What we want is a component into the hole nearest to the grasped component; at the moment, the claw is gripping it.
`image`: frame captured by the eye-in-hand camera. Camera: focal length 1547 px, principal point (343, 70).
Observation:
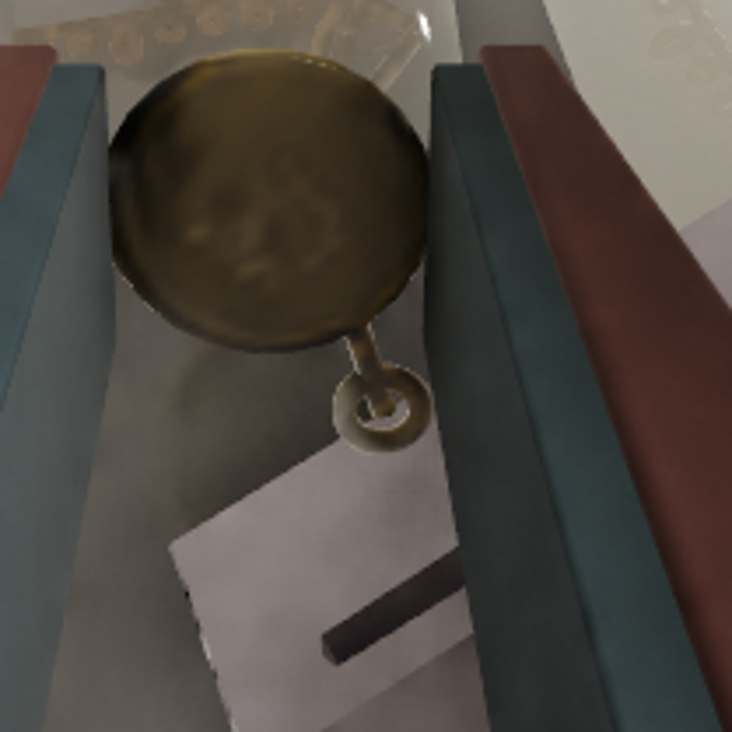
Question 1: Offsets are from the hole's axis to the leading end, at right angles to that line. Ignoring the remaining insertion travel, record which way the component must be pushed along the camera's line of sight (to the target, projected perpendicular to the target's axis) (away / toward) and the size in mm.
Toward, 2.9 mm
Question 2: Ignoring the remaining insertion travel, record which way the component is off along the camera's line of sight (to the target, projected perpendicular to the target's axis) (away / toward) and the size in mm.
Away, 2.9 mm
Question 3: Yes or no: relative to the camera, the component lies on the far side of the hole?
Yes
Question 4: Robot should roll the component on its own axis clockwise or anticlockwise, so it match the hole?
anticlockwise
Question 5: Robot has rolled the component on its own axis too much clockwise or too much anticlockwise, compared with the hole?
clockwise
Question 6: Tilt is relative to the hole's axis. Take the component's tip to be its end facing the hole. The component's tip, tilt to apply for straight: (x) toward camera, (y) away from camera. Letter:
x
